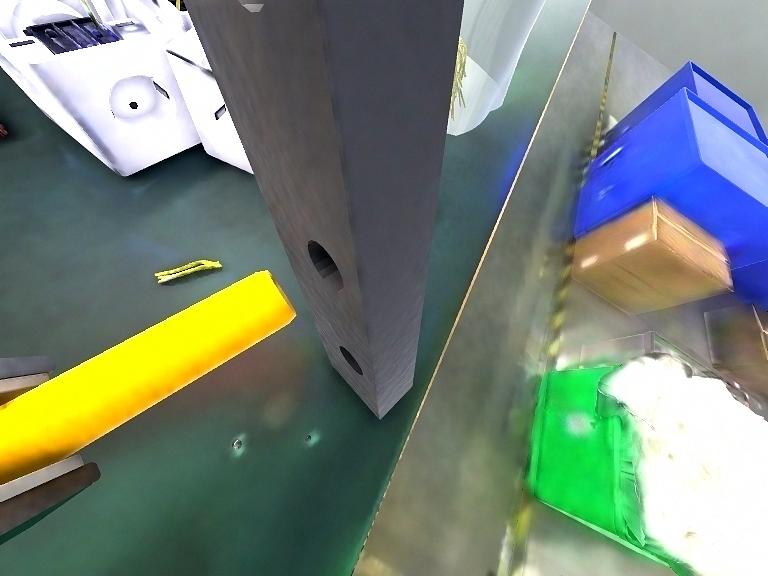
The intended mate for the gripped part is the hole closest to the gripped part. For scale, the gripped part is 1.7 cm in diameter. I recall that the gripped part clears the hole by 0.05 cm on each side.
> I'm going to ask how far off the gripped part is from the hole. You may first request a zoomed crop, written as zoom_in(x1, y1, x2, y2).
zoom_in(10, 140, 440, 570)
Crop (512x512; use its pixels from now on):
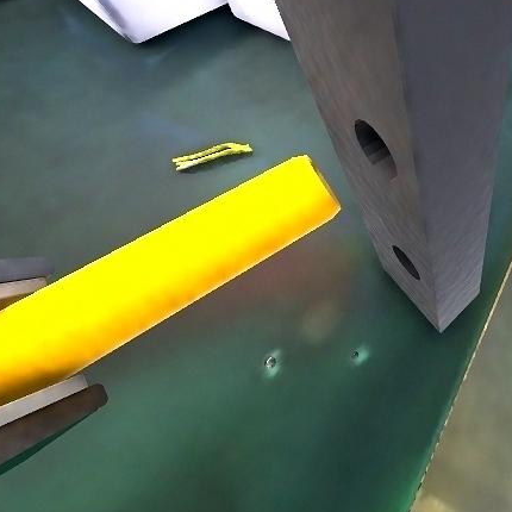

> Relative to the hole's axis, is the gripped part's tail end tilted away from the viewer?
Yes

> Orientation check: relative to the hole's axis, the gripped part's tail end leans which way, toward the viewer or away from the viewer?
Away
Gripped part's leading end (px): [324, 182]
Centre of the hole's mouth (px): [375, 151]
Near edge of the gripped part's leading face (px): [322, 183]
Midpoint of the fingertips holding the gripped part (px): [33, 354]
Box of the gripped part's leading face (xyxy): [305, 153, 342, 210]
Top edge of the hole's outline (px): [355, 120]
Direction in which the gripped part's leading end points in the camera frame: [0.82, -0.51, 0.27]
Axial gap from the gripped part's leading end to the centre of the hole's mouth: 14 mm
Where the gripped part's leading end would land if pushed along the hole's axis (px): [373, 153]
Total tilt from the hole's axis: 12°
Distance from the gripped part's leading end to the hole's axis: 2 mm
